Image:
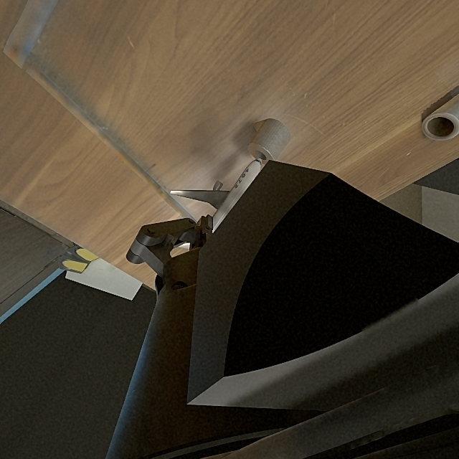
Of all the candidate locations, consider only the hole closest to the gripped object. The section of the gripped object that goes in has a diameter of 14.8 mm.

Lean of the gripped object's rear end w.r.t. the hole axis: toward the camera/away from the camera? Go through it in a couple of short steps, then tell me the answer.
If it were straight, the gripped object would be seen about 69° from end-on
It's seen about 73° from end-on
Its rear end leans 73 - 69 = 4° away from the camera, so its leading end points toward the camera
Final answer: Away
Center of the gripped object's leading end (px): (260, 158)
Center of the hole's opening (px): (260, 155)
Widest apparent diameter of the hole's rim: 14 px
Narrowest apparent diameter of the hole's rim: 6 px
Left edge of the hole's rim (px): (255, 151)
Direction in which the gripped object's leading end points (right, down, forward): [0.57, -0.80, -0.16]
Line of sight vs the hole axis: 68°
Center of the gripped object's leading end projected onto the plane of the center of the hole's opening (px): (261, 156)
